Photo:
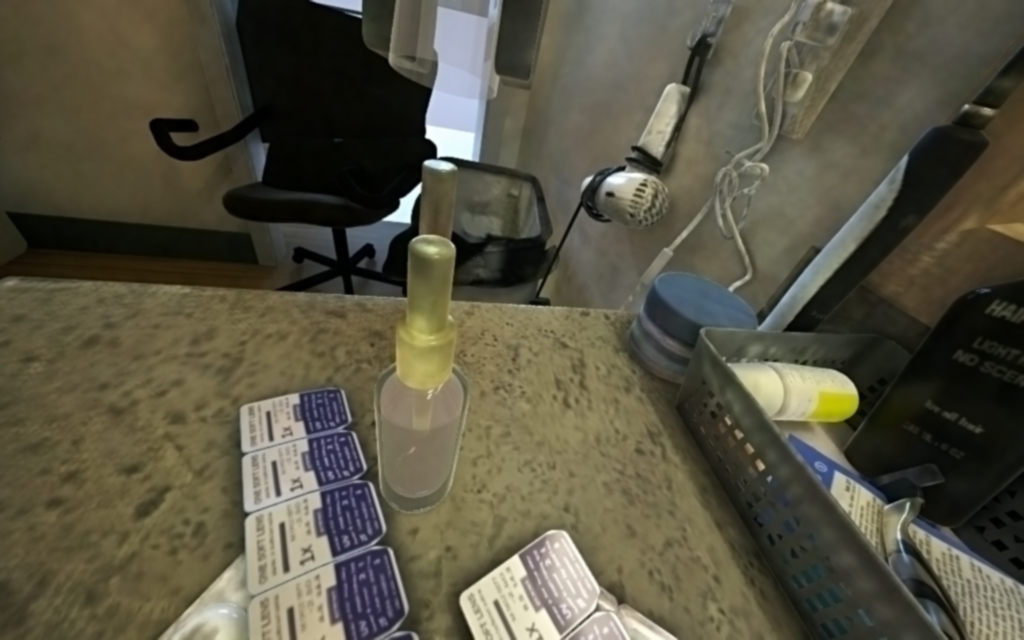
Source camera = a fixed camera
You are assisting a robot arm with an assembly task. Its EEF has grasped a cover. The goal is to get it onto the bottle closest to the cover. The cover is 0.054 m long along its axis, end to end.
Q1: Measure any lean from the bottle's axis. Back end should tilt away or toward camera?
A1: toward

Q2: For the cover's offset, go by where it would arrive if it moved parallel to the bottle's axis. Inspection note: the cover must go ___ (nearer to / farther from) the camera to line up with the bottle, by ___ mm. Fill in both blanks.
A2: Nearer to, 3 mm

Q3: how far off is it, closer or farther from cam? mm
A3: farther, 3 mm

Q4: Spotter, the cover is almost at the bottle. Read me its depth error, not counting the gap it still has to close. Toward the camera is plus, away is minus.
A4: -3 mm

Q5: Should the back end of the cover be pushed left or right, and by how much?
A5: Left, 6°

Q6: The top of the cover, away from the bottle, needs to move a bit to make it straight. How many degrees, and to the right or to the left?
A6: 6° to the left
